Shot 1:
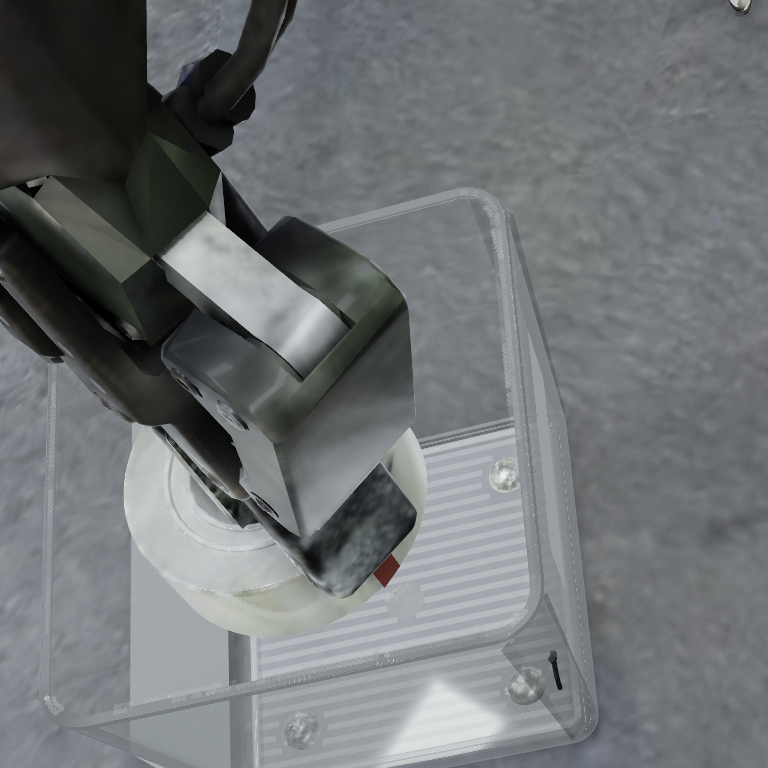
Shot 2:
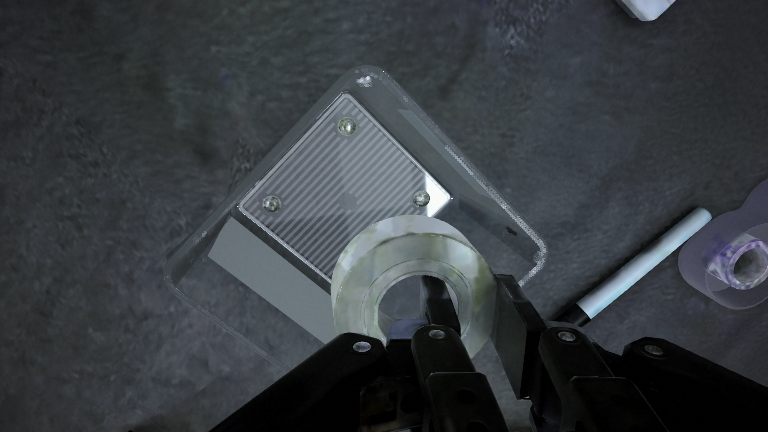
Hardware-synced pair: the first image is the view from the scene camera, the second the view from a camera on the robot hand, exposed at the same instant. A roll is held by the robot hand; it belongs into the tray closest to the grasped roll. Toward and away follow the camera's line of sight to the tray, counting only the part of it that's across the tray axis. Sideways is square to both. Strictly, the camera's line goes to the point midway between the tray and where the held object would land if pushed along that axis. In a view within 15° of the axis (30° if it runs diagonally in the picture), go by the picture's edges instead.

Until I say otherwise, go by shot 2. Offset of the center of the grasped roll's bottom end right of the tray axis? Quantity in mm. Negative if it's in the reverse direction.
11.2

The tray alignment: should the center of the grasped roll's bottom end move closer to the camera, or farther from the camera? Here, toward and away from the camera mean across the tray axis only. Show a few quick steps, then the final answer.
Shot 2: leading end at (407, 286), tray at (366, 265)
Shot 1: leading end at (295, 510), tray at (274, 448)
Let g be the gap along the axis, d the offset away from shot 2's camera, and s the offset to the right in shot 2
s ≈ 11.2 mm
In shot 2 it looks 11.0 mm out along the axis: 0.44 g + 0.9 d - 0.07 s = 11.0
In shot 1 it looks -11.4 mm out along the axis: 0.6 g - 0.42 d - 0.68 s = -11.4
Solving: g = 2.1 mm, d = 12.1 mm
So: closer

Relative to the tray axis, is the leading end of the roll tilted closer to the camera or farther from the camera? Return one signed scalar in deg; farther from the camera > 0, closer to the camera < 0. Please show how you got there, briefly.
If it were straight, the roll would be seen about 30° from end-on
It's seen about 28° from end-on
Its back end leans 30 - 28 = 2° closer to the camera, so its leading end points farther from the camera
So: 2
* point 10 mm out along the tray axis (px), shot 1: (254, 424)
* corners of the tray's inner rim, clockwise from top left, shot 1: (59, 303), (488, 188), (531, 621), (48, 723)
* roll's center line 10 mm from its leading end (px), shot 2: (413, 299)
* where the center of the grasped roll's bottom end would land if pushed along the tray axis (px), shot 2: (406, 283)
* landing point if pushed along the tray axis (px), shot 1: (299, 514)
